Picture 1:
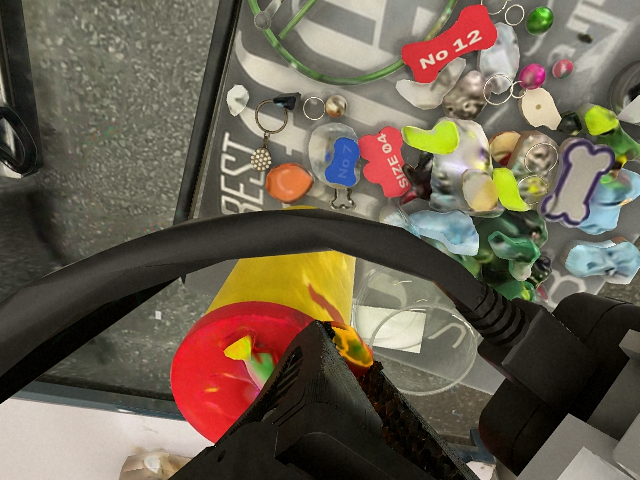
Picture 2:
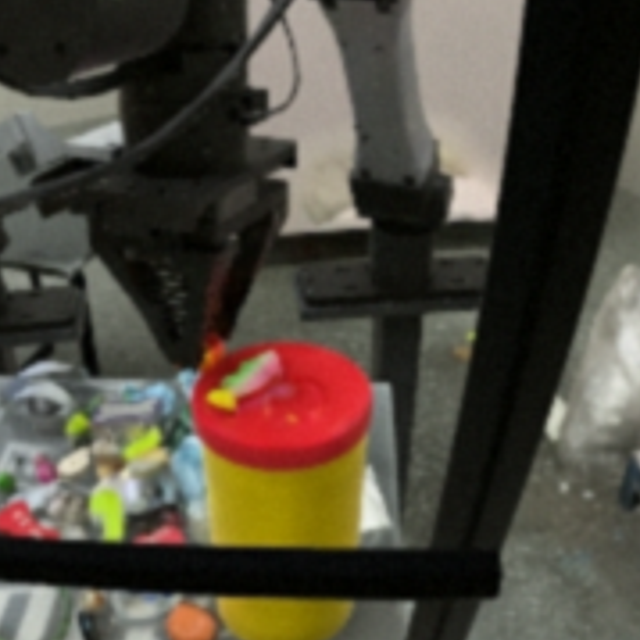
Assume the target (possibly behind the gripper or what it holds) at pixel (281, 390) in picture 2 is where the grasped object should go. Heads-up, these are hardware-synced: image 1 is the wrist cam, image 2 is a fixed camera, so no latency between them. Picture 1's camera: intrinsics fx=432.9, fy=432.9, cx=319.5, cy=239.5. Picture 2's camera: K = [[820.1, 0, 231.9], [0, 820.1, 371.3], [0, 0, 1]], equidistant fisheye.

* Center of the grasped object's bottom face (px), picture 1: (336, 347)
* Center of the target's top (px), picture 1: (258, 394)
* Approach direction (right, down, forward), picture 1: [0.09, -0.40, 0.91]
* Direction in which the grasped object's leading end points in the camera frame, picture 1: [0.09, -0.40, 0.91]
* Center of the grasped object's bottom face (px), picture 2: (199, 355)
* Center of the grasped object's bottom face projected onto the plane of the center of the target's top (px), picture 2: (199, 361)
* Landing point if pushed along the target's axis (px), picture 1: (337, 342)

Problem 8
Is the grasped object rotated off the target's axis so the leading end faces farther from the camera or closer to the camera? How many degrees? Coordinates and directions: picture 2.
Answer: 0°

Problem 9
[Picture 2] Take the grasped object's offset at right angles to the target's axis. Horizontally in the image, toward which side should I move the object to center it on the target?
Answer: The right.

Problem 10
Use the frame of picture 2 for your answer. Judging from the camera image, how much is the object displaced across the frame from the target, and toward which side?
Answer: 39.6 mm toward the left

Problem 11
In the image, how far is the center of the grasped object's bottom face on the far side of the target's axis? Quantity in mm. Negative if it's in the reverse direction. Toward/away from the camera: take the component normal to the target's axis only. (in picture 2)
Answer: 29.3

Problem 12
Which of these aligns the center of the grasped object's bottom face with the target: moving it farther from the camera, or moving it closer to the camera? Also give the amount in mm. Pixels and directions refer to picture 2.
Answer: Closer, 29.3 mm

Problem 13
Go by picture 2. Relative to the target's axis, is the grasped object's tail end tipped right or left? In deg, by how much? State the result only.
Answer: 0°

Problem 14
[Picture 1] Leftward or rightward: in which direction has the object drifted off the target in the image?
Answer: Rightward

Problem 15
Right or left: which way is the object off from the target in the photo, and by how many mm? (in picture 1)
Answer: Right, 30.2 mm
